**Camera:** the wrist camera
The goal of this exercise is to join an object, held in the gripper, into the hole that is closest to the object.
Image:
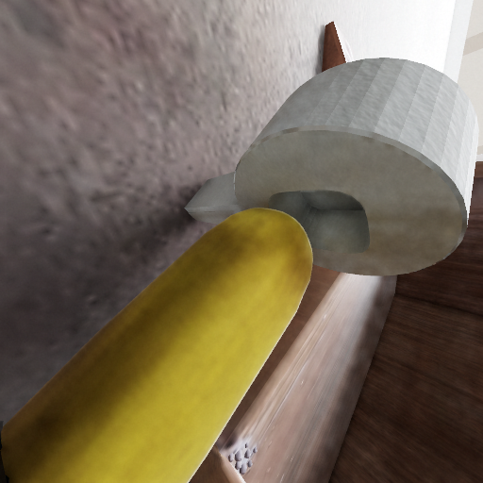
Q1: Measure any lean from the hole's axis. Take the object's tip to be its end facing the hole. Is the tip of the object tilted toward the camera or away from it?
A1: away
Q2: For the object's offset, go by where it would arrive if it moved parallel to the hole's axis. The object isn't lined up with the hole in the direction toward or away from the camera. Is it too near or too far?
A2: Too near
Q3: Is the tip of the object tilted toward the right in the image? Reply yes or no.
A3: yes
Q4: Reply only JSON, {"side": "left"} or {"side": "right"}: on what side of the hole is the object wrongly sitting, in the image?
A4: {"side": "left"}
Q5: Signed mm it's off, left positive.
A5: 8.9 mm
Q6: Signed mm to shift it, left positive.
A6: -8.9 mm
